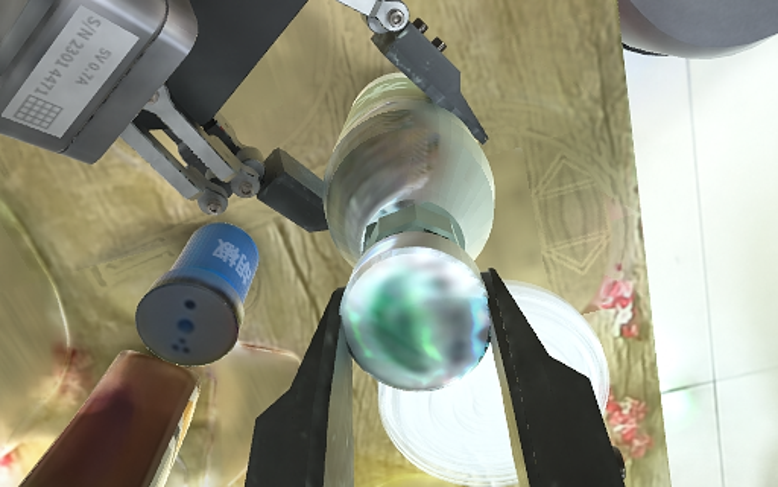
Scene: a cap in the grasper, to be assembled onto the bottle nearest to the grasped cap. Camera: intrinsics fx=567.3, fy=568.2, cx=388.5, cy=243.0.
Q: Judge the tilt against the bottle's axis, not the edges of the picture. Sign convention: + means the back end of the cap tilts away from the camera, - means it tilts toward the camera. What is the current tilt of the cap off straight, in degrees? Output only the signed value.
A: -8
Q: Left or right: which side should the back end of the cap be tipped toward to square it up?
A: Right
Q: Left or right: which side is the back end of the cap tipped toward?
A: Left
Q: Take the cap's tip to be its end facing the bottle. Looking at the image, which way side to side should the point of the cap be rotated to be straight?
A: Left
